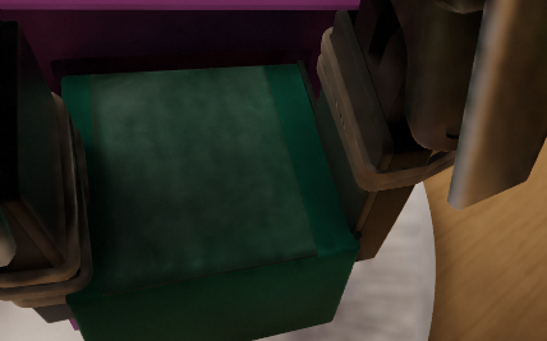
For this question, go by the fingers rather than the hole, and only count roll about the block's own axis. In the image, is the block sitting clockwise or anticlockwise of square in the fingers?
clockwise
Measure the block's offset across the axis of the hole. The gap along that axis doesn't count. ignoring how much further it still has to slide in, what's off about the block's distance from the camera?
it's too close
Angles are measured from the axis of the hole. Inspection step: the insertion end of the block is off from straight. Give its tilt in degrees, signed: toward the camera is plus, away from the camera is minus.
-4°
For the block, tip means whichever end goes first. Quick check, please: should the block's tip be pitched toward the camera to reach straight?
Yes
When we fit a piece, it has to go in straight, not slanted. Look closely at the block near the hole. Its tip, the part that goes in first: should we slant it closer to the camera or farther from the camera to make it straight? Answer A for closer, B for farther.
A
